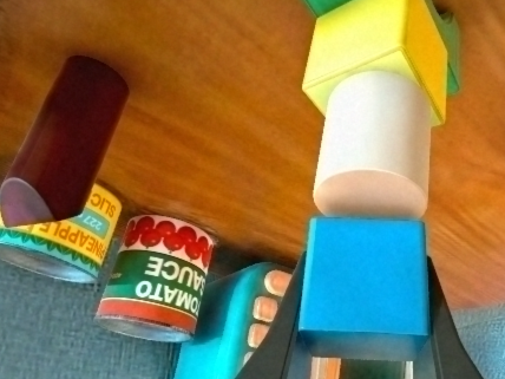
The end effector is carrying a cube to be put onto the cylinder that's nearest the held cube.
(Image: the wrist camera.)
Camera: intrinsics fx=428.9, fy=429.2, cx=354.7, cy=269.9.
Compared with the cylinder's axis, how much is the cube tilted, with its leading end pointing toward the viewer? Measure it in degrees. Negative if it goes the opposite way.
-1
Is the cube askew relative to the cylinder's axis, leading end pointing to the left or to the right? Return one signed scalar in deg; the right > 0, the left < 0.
-3
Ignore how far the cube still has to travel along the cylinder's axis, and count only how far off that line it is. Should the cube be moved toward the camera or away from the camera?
toward the camera
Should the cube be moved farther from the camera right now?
No
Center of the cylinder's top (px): (369,204)
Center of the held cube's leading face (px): (366,244)
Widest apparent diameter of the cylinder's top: 115 px
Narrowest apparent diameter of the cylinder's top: 62 px
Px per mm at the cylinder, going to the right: 4.0
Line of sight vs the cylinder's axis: 58 degrees
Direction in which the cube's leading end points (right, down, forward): [0.04, -0.91, 0.40]
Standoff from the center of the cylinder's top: 4 mm
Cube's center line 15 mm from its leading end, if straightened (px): (361,295)
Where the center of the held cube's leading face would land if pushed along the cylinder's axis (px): (367,232)
